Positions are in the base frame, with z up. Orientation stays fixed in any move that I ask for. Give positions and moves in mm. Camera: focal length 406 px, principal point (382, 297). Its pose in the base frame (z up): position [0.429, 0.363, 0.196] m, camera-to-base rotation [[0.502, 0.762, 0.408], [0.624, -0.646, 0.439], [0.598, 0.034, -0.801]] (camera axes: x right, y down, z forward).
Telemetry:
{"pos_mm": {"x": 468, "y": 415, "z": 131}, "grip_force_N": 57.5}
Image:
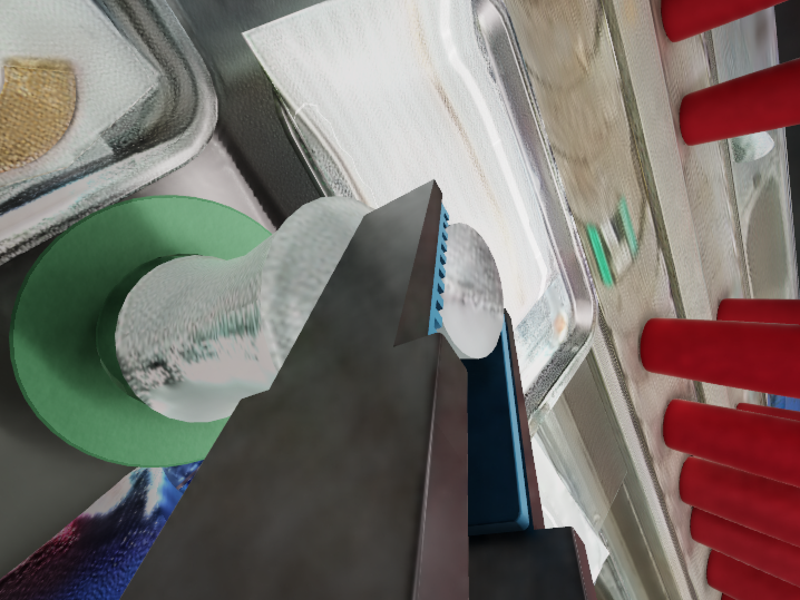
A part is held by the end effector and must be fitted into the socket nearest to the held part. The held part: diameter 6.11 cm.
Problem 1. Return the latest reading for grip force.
57.5 N
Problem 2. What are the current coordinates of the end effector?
{"x": 468, "y": 415, "z": 131}
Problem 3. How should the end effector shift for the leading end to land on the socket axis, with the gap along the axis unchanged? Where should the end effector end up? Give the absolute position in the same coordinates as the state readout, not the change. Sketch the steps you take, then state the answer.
Now at {"x": 468, "y": 415, "z": 131}
Move by {"x": 0, "y": -2, "z": 0}
x: 468 + 0 = 468
y: 415 - 2 = 413
z: 131 + 0 = 131
Answer: {"x": 468, "y": 413, "z": 131}
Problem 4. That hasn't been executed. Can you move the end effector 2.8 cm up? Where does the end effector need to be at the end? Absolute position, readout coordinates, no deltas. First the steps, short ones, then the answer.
Now at {"x": 468, "y": 415, "z": 131}
Move by {"x": 0, "y": 0, "z": 28}
x: 468 + 0 = 468
y: 415 + 0 = 415
z: 131 + 28 = 159
Answer: {"x": 468, "y": 415, "z": 159}
